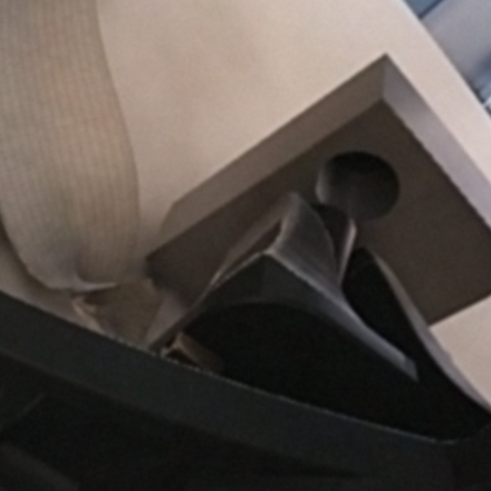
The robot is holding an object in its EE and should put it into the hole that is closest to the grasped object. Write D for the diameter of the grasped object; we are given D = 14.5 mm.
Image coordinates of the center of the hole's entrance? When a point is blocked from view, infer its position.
[357, 188]

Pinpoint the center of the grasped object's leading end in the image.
[324, 226]

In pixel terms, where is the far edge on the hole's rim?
[351, 221]

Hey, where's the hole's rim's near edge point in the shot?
[363, 152]

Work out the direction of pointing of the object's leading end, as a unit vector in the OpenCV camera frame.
[0.23, -0.55, 0.80]

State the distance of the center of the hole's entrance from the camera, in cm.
15.0 cm

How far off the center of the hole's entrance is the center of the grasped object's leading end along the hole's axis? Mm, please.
3.5 mm

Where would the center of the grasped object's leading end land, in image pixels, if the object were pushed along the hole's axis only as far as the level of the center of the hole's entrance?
[326, 217]

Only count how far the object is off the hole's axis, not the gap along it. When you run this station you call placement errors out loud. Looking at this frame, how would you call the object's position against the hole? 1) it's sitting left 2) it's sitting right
1

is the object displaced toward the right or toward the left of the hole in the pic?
toward the left

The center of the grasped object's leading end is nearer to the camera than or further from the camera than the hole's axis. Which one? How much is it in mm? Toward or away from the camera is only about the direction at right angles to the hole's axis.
further, 9.6 mm

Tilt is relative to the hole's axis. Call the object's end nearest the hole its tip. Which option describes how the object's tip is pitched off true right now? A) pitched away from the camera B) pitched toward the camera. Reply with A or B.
B

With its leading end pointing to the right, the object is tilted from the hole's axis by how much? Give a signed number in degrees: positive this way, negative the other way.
5

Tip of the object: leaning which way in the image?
Right
